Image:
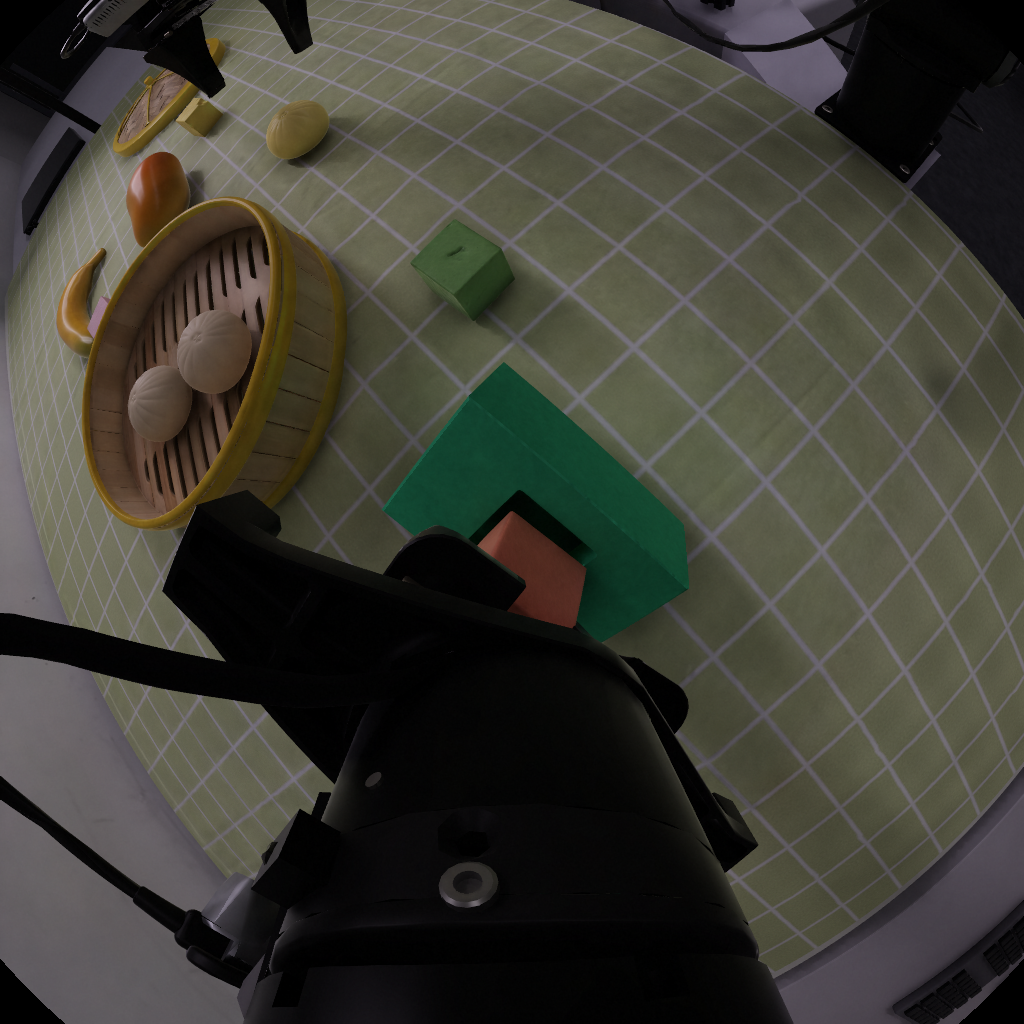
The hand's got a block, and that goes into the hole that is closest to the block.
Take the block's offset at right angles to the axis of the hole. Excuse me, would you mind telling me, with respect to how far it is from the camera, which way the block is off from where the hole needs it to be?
Too far from the camera

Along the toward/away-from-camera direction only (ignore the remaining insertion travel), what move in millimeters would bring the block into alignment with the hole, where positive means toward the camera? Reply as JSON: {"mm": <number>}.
{"mm": 6.8}

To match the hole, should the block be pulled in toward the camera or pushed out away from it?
Pulled in

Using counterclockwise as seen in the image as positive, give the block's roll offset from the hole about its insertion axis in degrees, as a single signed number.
2

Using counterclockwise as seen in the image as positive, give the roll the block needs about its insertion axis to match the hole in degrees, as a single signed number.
-2
